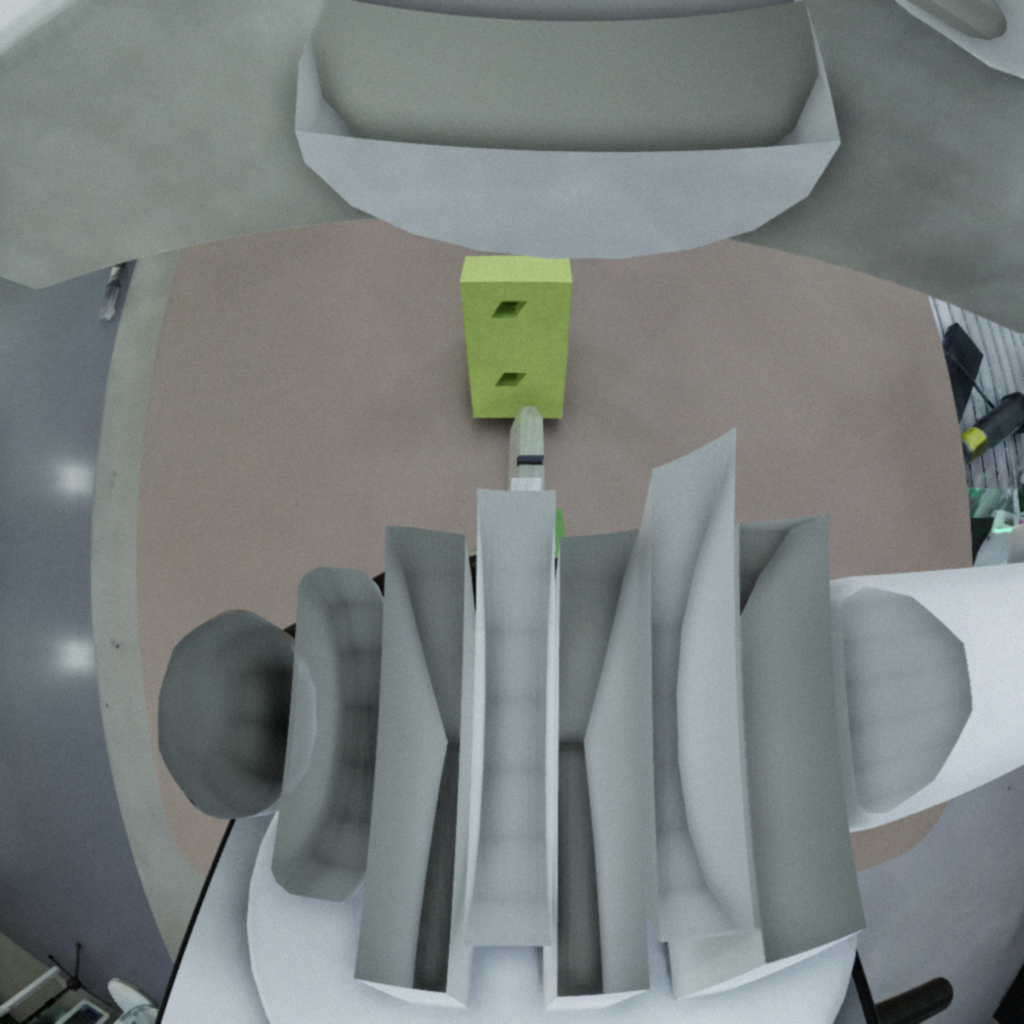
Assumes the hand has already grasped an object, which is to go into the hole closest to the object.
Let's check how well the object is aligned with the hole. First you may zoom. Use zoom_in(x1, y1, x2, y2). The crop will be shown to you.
zoom_in(410, 360, 570, 520)
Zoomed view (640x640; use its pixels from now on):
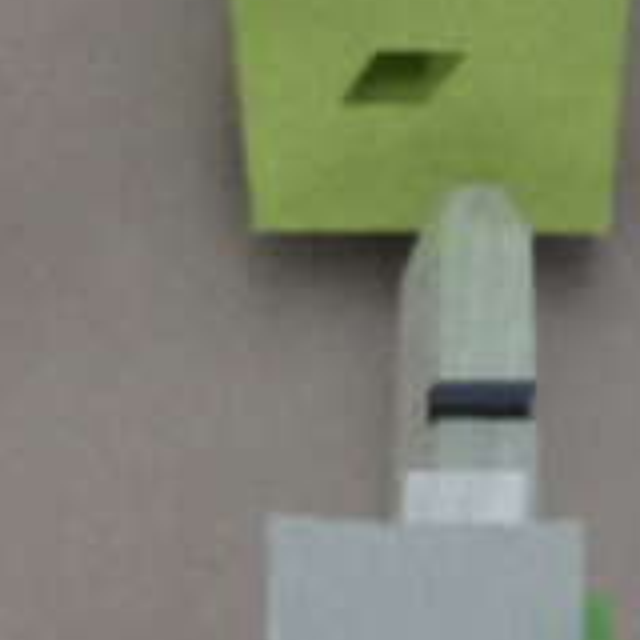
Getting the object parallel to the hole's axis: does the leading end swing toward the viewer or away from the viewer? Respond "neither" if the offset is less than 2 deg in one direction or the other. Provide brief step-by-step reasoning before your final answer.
If it were straight, the object would be seen about 44° from end-on
It's seen about 37° from end-on
Its tail end leans 44 - 37 = 7° toward the viewer, so its leading end points away from the viewer
Final answer: toward
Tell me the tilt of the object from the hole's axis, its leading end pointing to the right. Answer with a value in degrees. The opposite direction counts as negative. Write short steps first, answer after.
Leading end at (466,196)
50 mm back along its center line: (463,486)
If it were straight, that would be at (461,525)
The difference has a component of 0.7 px to the right
At about 9.58 px/mm, that's 0.7 / 9.58 = 0.1 mm
Its tail end leans asin(0.1 / 50) = 0° that way
Final answer: 0
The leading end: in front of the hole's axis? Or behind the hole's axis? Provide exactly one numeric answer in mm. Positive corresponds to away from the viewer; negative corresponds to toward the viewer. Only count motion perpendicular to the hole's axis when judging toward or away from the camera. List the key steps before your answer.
Leading end at (466,196), hole at (401,78)
Gap along the axis ≈ 11.4 mm
Pushed straight in, it lands at (466,134)
Its miss has a component of 53.7 px away from the viewer
Scale that way ≈ 6.03 px/mm
Offset = 53.7 / 6.03 = 8.9 mm
Final answer: 8.9
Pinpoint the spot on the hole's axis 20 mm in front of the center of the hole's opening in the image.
(396,190)
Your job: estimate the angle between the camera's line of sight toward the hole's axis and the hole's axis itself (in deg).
40 deg
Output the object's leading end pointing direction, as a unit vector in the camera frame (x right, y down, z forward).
[0.03, -0.75, 0.66]
